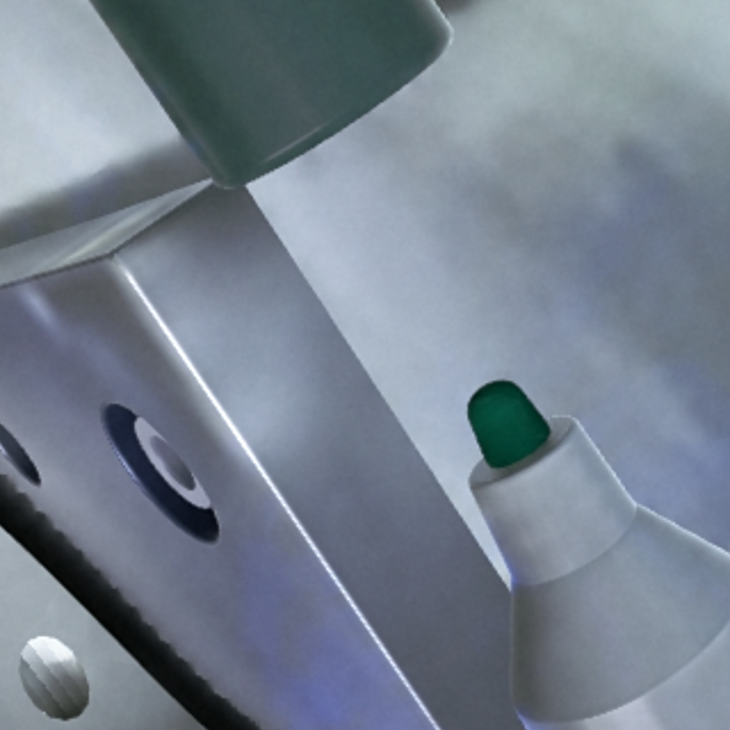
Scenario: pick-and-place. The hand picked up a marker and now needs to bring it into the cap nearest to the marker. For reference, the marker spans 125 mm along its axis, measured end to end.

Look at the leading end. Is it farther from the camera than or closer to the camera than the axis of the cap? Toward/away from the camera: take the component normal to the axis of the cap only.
closer

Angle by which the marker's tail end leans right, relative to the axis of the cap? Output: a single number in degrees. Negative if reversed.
-4

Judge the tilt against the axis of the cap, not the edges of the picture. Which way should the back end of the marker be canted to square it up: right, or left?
It should be canted right.

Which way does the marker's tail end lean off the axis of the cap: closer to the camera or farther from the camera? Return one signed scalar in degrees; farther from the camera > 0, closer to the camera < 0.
-5

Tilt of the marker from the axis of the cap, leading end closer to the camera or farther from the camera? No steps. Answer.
farther

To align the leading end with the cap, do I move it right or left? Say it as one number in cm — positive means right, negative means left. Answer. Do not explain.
0.2

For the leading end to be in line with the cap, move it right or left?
right

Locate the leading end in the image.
[484, 386]

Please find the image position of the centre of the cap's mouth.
[338, 112]

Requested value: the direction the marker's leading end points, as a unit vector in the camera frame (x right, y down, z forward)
[-0.49, -0.87, -0.07]

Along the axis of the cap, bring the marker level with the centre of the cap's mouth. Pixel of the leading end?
[324, 146]

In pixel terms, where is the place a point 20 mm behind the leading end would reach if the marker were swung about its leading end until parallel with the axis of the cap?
[670, 664]
